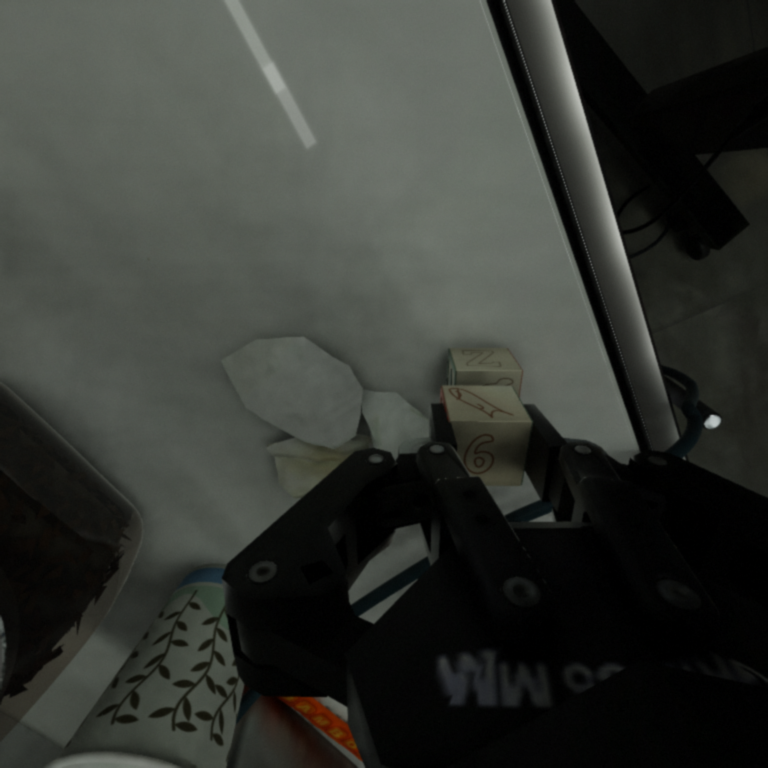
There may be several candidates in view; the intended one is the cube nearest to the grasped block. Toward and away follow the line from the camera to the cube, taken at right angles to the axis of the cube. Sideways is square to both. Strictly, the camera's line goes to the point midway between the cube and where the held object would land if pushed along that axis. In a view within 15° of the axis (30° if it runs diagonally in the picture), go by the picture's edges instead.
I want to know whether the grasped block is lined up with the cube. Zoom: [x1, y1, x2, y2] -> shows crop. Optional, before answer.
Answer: [370, 310, 560, 500]
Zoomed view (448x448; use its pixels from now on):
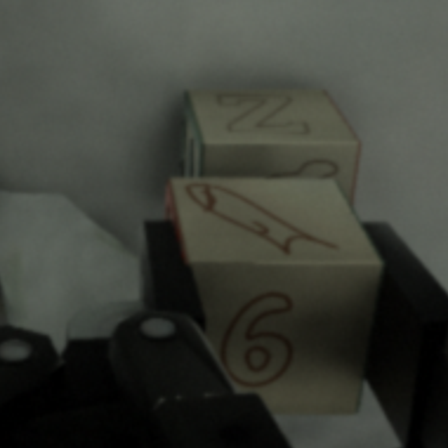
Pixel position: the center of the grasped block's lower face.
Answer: (244, 248)
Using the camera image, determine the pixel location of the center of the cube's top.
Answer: (274, 211)
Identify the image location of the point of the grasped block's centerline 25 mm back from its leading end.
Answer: (269, 325)
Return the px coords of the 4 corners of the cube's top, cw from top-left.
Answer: (200, 142), (363, 142), (343, 276), (192, 275)
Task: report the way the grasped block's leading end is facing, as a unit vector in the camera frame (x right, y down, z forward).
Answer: [0.03, -0.44, 0.90]
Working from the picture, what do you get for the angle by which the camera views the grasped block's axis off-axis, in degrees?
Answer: 32 degrees
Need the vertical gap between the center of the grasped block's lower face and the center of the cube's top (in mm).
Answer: 12 mm
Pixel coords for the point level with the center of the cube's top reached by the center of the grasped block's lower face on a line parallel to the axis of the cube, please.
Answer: (234, 217)
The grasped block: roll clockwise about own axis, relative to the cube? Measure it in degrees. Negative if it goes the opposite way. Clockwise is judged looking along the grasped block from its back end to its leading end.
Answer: 0
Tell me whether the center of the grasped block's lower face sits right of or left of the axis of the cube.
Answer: left
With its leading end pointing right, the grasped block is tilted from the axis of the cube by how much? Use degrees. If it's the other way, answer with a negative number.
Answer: 0
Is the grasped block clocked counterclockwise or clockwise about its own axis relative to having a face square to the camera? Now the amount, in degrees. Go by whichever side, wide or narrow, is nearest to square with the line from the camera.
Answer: clockwise, 20 degrees
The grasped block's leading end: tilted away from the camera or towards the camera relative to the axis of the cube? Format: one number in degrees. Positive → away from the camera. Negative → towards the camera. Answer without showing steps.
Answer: 0
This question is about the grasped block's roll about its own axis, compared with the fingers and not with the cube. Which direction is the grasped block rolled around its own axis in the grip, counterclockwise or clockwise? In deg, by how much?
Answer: 0 degrees
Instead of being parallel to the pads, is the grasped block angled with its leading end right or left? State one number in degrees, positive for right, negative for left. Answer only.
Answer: 0
